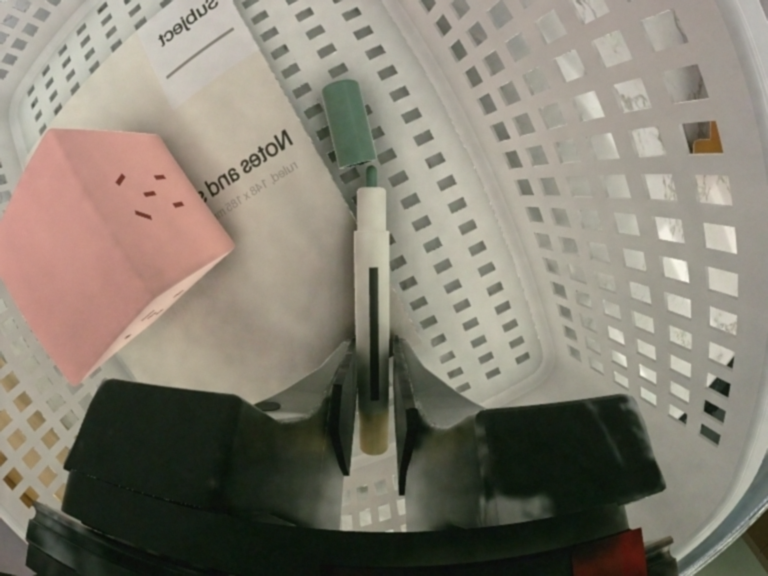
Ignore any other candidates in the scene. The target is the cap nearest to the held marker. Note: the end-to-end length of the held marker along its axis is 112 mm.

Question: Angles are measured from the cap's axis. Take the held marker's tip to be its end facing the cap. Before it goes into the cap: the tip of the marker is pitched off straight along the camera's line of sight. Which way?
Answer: Away from the lens
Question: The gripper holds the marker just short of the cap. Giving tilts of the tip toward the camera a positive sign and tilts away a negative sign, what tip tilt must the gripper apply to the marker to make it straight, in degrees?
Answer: +4.9°
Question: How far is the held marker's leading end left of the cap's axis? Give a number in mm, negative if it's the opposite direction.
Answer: -4
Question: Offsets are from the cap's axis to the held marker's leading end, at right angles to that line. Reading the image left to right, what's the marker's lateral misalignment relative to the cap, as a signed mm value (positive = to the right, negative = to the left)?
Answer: +4 mm
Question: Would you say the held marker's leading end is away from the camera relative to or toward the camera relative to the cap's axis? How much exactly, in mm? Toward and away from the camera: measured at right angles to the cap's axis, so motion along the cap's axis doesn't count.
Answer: Can't tell exactly from this view: probably between 15 mm toward and 4 mm away. A closer look or another angle would help.
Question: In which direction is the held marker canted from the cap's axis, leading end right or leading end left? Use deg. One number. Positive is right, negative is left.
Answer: +13.0
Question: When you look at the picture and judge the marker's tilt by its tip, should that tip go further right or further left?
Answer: The tip should go further left.
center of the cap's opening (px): [358, 164]
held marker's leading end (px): [371, 165]
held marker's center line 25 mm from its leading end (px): [371, 236]
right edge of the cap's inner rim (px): [372, 160]
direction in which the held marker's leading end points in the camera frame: [0.00, -0.98, -0.19]
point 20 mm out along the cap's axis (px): [371, 218]
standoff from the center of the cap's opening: 2 mm
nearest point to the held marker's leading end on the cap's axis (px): [359, 168]
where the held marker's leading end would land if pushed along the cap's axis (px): [370, 161]
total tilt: 13.8 degrees
